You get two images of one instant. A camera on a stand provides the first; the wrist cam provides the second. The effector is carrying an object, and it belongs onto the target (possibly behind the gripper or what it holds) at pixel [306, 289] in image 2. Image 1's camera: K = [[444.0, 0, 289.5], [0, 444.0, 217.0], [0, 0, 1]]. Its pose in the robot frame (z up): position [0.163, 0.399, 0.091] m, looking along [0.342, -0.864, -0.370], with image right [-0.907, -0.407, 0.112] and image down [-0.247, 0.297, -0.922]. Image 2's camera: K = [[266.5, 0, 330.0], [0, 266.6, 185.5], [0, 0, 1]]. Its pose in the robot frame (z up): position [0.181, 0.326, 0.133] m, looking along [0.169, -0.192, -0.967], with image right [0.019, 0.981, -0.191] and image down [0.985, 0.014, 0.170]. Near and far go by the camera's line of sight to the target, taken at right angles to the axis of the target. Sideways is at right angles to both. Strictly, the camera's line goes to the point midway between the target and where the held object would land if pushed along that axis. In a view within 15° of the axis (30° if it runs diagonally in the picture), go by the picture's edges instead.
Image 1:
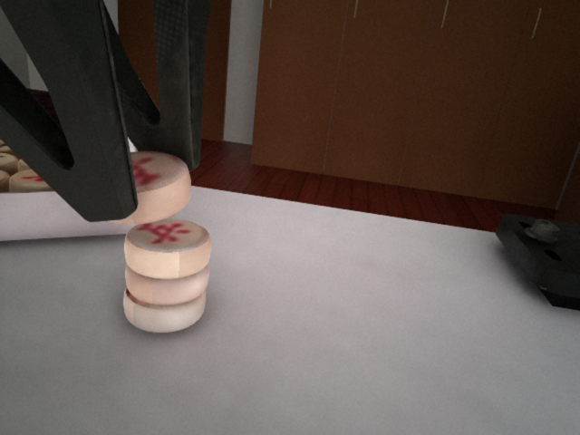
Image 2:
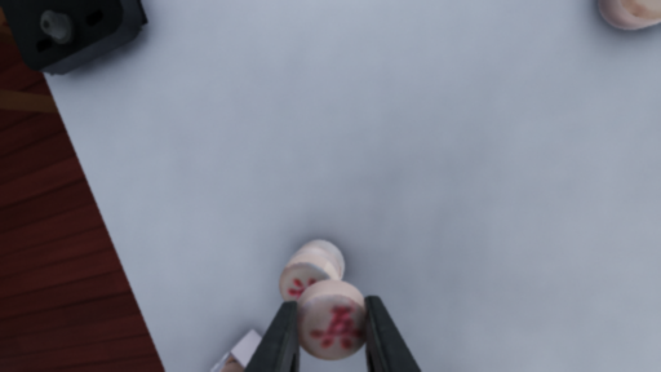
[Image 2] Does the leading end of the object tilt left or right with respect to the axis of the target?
Left

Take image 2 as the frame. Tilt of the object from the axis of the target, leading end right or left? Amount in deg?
Left, 11°

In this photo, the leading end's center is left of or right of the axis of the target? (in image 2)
Right

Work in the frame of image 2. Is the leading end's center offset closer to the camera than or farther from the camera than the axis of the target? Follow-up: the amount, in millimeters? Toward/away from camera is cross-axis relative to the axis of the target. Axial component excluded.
Closer, 7 mm

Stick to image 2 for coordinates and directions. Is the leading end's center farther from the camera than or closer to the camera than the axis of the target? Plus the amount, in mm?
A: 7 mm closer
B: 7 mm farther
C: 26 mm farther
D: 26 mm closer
A

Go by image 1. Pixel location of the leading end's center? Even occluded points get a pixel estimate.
(143, 201)

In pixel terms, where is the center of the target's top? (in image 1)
(168, 232)

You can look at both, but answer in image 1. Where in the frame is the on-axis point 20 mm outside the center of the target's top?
(169, 172)

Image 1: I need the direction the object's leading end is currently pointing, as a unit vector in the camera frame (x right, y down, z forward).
[-0.02, 0.85, 0.53]

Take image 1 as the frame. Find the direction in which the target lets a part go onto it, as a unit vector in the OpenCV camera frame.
[-0.11, 0.92, 0.37]

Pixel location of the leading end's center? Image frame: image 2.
(331, 310)

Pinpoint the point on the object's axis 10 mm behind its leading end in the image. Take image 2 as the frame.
(331, 329)

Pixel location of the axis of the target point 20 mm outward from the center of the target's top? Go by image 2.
(290, 320)

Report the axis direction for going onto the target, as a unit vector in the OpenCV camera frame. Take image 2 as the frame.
[0.19, -0.17, 0.97]

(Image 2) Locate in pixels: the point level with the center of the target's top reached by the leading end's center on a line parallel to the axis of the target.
(338, 287)

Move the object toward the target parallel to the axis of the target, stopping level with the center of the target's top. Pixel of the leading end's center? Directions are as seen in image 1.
(143, 250)

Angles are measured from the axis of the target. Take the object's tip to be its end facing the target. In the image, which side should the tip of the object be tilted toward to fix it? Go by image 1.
Left

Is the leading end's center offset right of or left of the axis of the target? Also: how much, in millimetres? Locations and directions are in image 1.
Left, 7 mm
